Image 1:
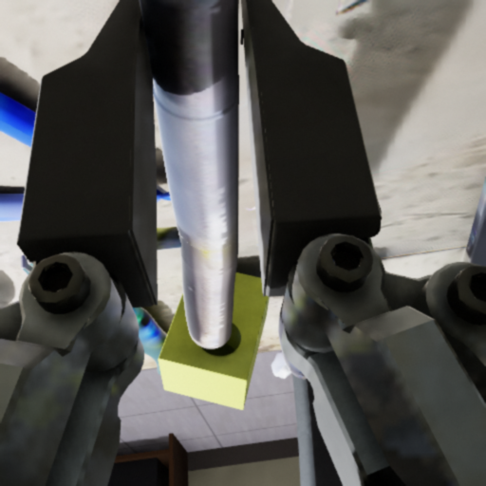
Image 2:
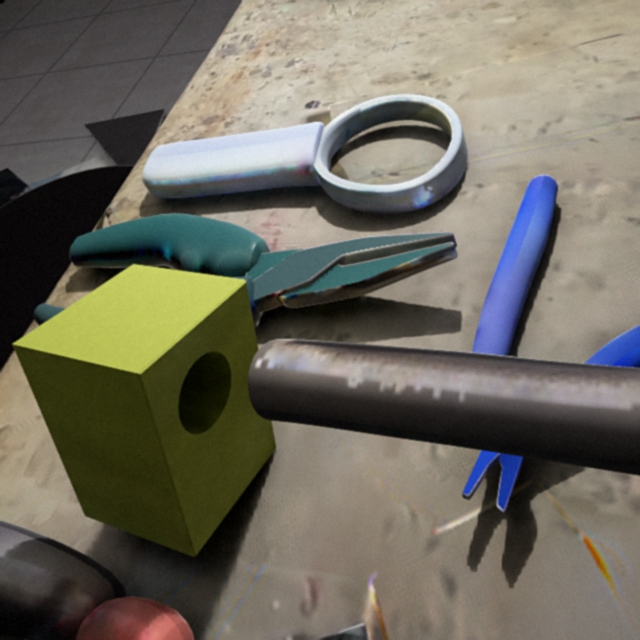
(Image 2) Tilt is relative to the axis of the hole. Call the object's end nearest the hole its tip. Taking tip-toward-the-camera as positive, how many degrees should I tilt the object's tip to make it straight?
7 degrees
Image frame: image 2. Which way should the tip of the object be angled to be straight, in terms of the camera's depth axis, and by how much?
Toward the camera, 7°
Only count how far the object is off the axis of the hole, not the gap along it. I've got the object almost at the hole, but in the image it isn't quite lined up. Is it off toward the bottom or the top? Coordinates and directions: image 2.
top
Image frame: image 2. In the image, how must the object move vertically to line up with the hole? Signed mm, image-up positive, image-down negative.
-6.2 mm
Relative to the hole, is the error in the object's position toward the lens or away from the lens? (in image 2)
Toward the lens
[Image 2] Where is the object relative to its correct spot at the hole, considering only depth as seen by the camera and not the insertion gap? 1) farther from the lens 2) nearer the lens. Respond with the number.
2
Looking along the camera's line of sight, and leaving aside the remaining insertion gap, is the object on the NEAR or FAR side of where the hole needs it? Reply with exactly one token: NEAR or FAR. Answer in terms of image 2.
NEAR
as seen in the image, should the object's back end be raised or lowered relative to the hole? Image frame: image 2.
it should be lowered.
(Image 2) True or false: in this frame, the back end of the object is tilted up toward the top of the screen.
True
